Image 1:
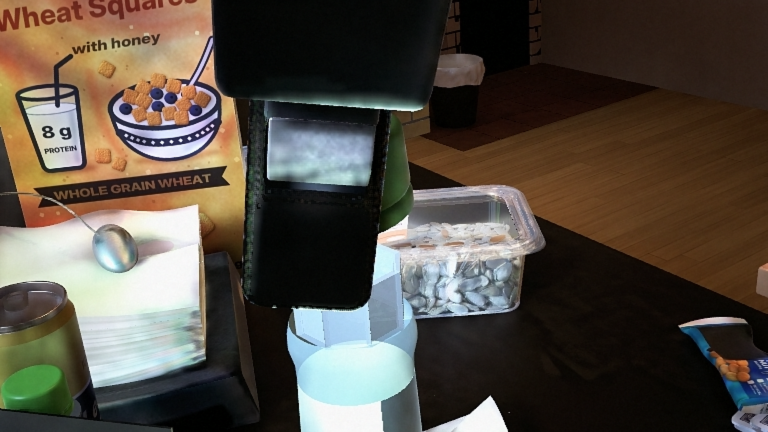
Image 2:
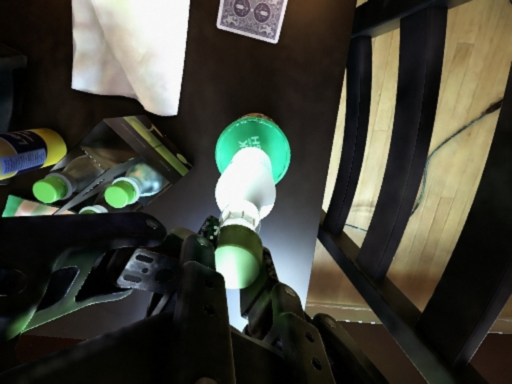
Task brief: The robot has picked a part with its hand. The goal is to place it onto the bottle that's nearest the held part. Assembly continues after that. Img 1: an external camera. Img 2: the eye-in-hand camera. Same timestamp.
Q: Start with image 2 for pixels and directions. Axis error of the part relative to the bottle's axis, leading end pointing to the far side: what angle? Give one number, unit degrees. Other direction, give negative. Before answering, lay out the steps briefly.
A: Leading end at (236, 246)
10 mm back along its center line: (233, 259)
If it were straight, that would be at (233, 258)
The difference has a component of 1.6 px to the far side
At about 1.79 px/mm, that's 1.6 / 1.79 = 0.9 mm
Its back end leans asin(0.9 / 10) = 5° that way, so its leading end points to the near side
Answer: -5
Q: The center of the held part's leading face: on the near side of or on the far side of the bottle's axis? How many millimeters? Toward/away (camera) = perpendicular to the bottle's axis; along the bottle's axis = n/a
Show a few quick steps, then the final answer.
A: Image 2: leading end at (236, 246), bottle at (237, 235)
Image 1: leading end at (341, 211), bottle at (345, 264)
Let g be the gap along the axis, d the offset away from image 2's camera, and s the offset to the right in image 2
s ≈ 0.5 mm
In image 2 it looks 5.7 mm out along the axis: 0.5 g + 0.87 d = 5.7
In image 1 it looks 9.8 mm out along the axis: 0.9 g - 0.16 d - 0.41 s = 9.8
Solving: g = 11.1 mm, d = 0.1 mm
Answer: Far side, 0.1 mm
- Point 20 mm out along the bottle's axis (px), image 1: (336, 166)
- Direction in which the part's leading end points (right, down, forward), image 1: [0.15, 0.89, 0.42]
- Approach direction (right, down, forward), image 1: [0.07, 0.92, 0.39]
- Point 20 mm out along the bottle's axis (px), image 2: (233, 256)
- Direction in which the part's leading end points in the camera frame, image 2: [0.05, -0.42, 0.91]
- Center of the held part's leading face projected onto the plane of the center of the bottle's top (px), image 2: (238, 236)
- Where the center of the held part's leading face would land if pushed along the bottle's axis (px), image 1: (346, 265)
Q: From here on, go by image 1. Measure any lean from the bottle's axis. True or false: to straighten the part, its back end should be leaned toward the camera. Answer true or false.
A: false
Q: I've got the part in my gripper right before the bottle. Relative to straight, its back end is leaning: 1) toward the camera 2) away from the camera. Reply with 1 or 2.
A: 1
